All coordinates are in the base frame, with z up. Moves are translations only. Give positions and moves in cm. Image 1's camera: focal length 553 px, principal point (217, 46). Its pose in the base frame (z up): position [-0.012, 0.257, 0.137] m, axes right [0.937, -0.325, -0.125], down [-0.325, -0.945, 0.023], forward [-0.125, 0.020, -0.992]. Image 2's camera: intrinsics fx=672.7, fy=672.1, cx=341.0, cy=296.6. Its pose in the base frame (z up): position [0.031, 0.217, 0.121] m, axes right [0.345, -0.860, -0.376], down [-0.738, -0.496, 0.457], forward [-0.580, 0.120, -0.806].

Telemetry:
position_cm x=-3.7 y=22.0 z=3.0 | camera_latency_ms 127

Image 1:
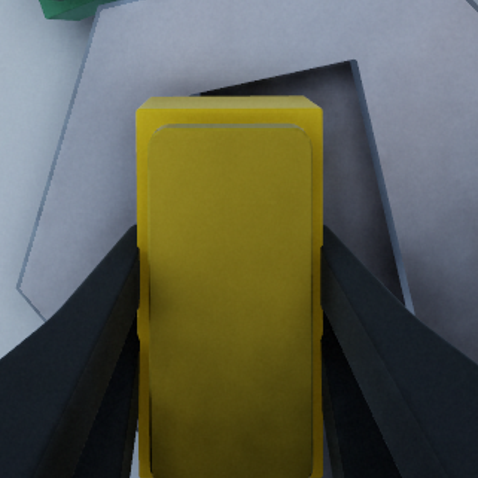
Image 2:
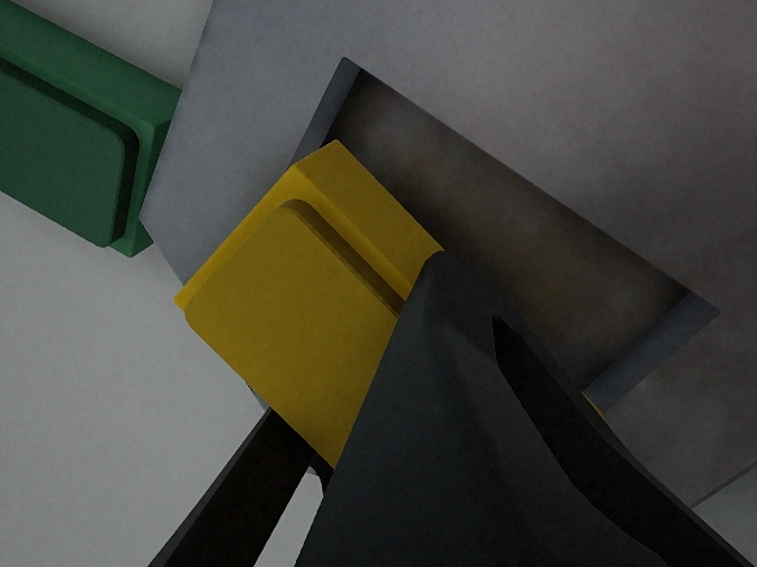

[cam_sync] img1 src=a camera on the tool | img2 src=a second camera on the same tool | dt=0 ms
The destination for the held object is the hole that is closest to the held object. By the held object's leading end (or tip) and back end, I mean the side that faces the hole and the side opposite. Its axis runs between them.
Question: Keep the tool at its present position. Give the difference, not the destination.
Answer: x=0.0 y=0.0 z=0.0
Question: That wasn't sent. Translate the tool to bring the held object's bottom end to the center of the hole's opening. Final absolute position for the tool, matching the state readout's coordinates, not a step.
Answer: x=-2.1 y=21.7 z=2.8
